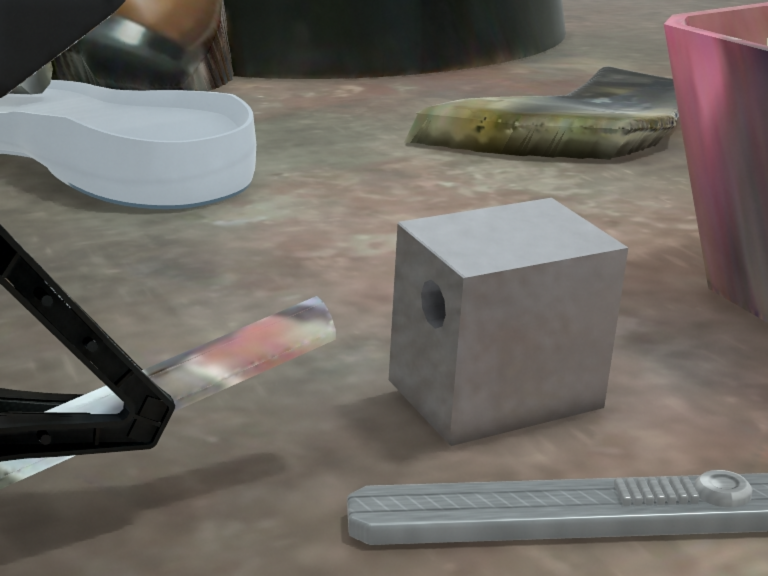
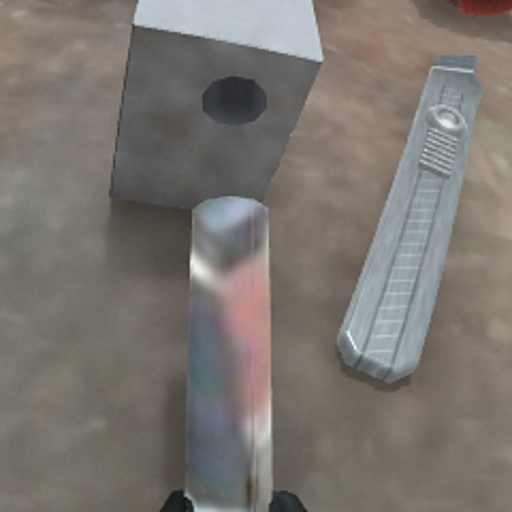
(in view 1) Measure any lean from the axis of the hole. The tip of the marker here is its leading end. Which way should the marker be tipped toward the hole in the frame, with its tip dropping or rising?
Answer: dropping
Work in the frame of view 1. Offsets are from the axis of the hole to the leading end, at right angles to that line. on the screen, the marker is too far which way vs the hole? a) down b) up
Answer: b
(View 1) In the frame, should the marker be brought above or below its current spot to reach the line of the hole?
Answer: Below
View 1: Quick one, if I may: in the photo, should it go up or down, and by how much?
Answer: Down, 2 mm
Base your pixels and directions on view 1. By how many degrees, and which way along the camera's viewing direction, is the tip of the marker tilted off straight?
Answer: 3.9° toward the camera
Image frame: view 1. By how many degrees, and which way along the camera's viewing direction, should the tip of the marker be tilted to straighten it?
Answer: 3.9° away from the camera
